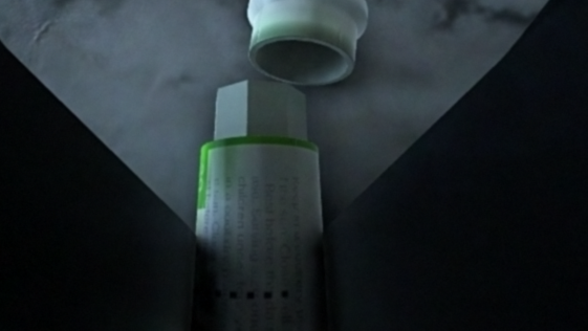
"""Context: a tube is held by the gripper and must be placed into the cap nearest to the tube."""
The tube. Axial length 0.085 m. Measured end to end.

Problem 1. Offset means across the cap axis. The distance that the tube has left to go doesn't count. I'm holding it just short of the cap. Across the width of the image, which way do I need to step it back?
To the right.
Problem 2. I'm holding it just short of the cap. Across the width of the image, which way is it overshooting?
To the left.
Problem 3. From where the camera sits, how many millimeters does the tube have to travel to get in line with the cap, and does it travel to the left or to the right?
9.4 mm, to the right
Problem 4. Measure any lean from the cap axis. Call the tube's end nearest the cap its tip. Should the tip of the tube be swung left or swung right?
It should be swung right.
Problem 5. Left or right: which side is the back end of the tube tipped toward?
Right
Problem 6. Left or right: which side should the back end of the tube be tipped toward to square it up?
Left
